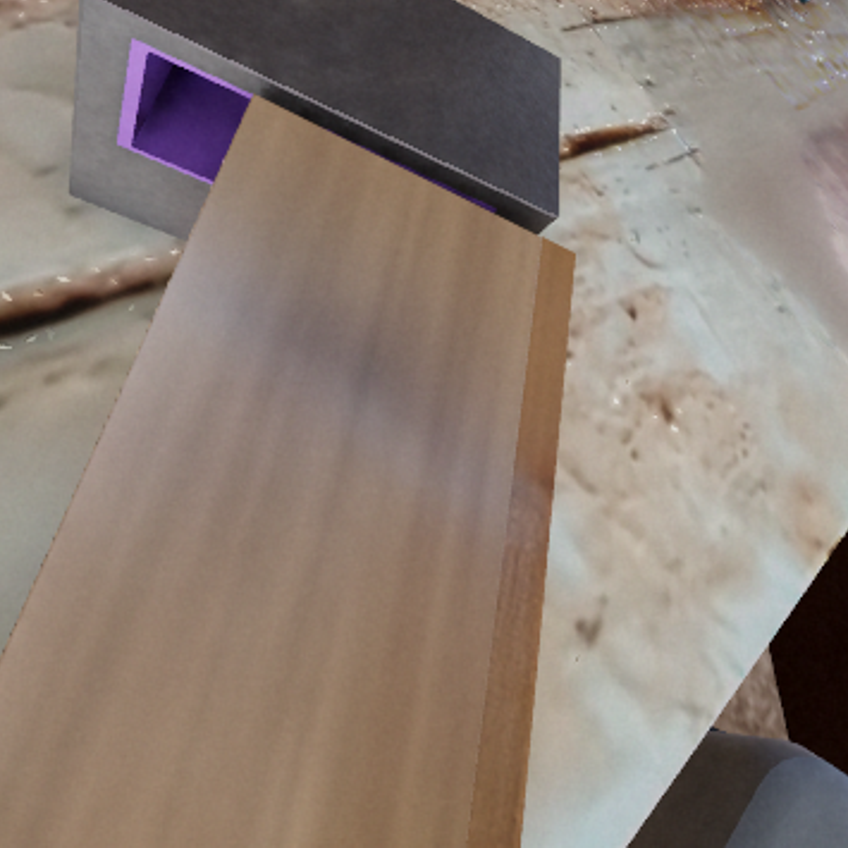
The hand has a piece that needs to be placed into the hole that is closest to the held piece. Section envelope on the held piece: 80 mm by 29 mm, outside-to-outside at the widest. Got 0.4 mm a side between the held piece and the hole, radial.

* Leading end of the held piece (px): (395, 212)
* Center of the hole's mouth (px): (303, 176)
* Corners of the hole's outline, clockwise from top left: (147, 50), (482, 206), (420, 269), (131, 146)
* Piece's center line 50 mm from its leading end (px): (344, 404)
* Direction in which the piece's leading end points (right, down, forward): [0.25, -0.85, 0.46]
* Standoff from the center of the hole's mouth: 5.0 mm
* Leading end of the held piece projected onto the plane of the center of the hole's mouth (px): (398, 197)
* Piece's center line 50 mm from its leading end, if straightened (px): (359, 402)
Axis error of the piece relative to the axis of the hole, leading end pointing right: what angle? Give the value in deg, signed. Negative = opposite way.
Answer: 3.0
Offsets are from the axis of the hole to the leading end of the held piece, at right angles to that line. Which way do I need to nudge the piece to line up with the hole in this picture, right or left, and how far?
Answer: Left, 23.3 mm
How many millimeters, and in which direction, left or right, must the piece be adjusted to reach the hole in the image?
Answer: 23.3 mm, left
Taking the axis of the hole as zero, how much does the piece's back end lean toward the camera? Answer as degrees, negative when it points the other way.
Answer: -3.7
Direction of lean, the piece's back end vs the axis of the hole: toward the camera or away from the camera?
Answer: Away
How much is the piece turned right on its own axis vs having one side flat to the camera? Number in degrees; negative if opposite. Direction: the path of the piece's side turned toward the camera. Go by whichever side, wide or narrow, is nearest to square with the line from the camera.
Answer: 17.4
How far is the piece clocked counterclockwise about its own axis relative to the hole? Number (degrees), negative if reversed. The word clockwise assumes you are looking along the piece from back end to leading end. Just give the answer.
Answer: -0.1
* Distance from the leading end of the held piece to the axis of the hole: 23.3 mm
